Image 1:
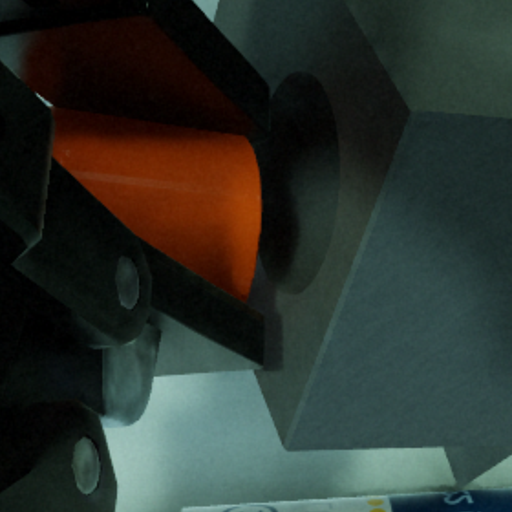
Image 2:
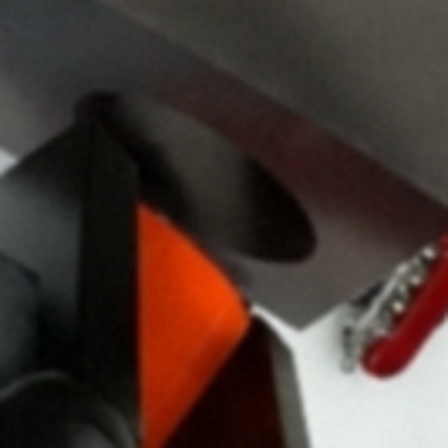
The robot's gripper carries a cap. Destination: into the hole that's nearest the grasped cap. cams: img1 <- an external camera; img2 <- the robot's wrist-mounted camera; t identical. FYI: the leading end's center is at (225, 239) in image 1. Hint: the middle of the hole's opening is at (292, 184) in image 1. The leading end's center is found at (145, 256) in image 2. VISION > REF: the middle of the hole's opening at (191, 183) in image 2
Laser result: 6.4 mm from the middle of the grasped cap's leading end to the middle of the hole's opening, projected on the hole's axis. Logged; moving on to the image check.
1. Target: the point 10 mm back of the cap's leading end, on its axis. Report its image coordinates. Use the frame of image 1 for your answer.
(150, 229)

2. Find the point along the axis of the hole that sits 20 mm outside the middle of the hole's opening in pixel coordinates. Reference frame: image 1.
(139, 174)

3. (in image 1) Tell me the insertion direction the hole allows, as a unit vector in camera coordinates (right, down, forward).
[0.91, 0.00, 0.42]

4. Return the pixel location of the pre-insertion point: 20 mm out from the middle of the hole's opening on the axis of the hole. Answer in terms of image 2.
(83, 352)

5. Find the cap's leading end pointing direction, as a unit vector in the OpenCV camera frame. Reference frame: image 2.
[0.61, -0.76, 0.24]

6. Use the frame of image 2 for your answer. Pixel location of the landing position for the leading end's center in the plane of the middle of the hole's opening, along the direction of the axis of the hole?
(175, 209)

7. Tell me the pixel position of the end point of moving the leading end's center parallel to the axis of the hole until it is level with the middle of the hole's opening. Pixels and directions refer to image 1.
(271, 241)

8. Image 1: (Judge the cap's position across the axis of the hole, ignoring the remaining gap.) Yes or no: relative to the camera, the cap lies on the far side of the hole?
Yes

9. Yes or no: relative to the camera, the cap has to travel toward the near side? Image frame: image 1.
Yes

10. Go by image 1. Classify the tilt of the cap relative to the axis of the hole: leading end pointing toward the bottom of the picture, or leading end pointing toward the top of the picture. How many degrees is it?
down, 5 deg

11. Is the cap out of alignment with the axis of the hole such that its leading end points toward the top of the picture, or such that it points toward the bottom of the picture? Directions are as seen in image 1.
down

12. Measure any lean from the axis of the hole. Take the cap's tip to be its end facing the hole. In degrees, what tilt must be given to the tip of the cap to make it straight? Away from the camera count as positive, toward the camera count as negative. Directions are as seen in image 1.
+2°
